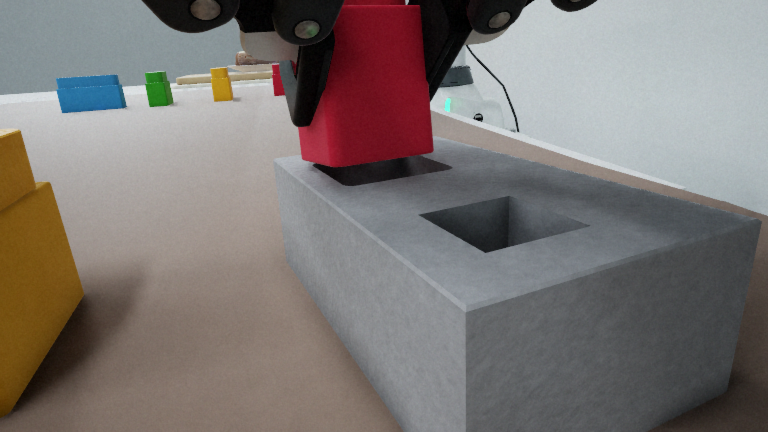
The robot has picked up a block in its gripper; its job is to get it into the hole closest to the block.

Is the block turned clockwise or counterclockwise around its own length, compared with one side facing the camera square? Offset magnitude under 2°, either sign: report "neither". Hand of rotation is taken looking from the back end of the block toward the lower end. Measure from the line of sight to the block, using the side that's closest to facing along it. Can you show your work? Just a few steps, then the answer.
Across its lower end, its midline runs from [315, 163] to [411, 149]
Square to the camera, that would run from [312, 161] to [417, 151]
So it's rolled about 23° counterclockwise
Answer: counterclockwise
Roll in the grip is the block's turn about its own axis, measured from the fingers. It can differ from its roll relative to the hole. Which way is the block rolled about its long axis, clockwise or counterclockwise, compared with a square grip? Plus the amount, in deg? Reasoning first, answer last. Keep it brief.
Across its lower end, its midline runs from [315, 163] to [411, 149]
Square in the fingers, that would run from [313, 163] to [413, 149]
So it's rolled about 6° counterclockwise
Answer: counterclockwise, 6°
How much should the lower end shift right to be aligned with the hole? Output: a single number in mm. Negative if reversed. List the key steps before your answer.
Lower end at [365, 156], hole at [379, 166]
Gap along the axis ≈ 3.4 mm
Pushed straight in, it lands at [366, 167]
Its miss has a component of 13.3 px left
Scale that way ≈ 3.39 px/mm
Offset = 13.3 / 3.39 = 3.9 mm
Answer: 3.9
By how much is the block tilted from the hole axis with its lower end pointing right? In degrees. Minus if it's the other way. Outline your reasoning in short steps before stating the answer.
Lower end at [365, 156]
30 mm back along its center line: [354, 48]
If it were straight, that would be at [357, 47]
The difference has a component of 3.8 px left
At about 3.64 px/mm, that's 3.8 / 3.64 = 1.0 mm
Its back end leans asin(1.0 / 30) = 2° that way, so its lower end points right
Answer: 2
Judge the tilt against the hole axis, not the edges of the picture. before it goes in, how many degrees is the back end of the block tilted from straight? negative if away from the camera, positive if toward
-5°
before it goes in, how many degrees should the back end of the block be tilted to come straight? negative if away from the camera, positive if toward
+5°
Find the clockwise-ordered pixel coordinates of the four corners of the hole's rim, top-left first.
[309, 164], [403, 150], [457, 168], [346, 187]
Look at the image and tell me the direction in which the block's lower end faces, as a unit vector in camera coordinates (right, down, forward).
[0.09, 0.97, 0.23]
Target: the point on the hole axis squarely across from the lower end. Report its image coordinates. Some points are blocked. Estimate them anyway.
[378, 154]
